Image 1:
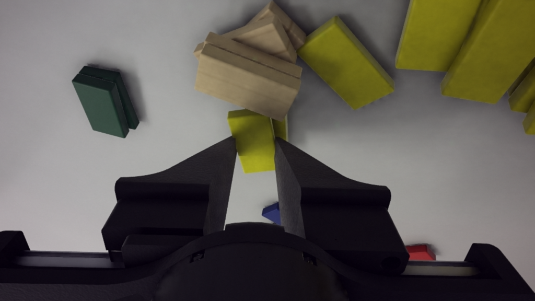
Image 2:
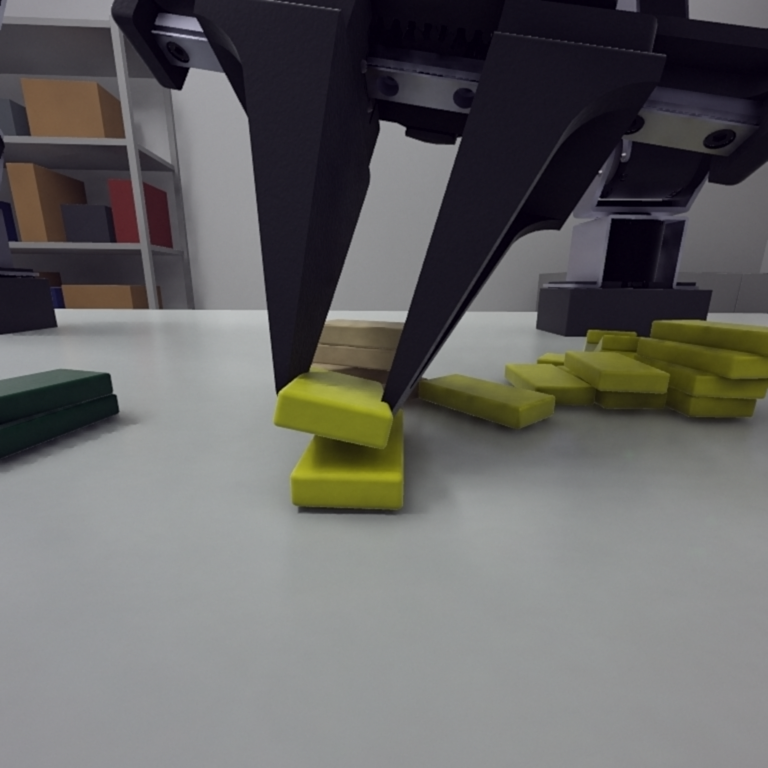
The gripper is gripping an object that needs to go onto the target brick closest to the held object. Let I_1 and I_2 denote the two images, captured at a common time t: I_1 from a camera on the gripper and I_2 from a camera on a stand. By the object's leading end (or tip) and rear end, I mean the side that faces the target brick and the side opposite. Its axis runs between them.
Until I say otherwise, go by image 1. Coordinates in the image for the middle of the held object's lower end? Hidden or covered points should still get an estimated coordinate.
(255, 137)

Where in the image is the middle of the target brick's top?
(266, 133)

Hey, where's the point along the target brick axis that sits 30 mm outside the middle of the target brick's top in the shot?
(253, 178)

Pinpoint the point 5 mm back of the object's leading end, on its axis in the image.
(255, 144)

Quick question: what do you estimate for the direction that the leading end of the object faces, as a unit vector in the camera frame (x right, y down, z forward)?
[-0.01, -0.71, 0.71]

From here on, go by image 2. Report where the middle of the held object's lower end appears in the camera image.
(336, 413)

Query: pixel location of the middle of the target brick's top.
(356, 433)

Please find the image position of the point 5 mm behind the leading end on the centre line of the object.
(340, 393)

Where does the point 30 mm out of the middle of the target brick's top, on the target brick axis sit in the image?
(355, 304)

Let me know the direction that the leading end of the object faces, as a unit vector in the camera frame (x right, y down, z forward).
[-0.24, 0.96, 0.13]

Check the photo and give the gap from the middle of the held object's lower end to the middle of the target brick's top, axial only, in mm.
4.6 mm

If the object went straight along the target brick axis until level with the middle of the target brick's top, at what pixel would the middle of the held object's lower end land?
(336, 432)

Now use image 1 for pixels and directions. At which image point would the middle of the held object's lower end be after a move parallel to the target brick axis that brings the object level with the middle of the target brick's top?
(257, 131)

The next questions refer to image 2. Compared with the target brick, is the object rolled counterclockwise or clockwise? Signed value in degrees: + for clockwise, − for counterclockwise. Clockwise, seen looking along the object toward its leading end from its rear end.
-7

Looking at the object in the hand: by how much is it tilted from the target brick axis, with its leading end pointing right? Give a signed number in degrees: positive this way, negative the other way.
-14

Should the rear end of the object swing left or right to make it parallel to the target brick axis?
Left

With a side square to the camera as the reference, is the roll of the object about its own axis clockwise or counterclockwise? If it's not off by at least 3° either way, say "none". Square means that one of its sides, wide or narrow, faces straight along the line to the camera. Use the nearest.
none

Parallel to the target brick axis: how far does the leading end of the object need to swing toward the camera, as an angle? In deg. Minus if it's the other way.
-5

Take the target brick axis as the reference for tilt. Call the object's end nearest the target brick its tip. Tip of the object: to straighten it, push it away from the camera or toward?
Away

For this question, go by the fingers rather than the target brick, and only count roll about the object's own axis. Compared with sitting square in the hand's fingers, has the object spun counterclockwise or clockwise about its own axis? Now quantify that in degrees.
Counterclockwise, 12°

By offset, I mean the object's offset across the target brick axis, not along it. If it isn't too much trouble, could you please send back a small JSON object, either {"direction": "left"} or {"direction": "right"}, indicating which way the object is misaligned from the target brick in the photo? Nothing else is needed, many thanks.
{"direction": "left"}

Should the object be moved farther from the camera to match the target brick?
No
